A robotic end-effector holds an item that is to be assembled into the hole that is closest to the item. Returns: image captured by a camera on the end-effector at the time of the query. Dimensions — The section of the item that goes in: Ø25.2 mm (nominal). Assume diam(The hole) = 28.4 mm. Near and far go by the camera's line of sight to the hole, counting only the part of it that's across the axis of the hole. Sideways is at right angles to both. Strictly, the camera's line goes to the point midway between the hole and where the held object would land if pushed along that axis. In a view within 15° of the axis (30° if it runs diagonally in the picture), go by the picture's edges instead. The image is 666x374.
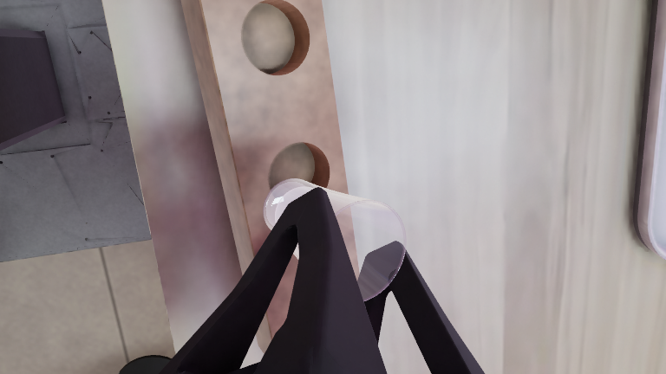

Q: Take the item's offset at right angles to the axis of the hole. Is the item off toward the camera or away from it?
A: toward

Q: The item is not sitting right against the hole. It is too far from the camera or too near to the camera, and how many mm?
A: Too near to the camera, by 3 mm.

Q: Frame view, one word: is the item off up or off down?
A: down

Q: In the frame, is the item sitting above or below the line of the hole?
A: Below
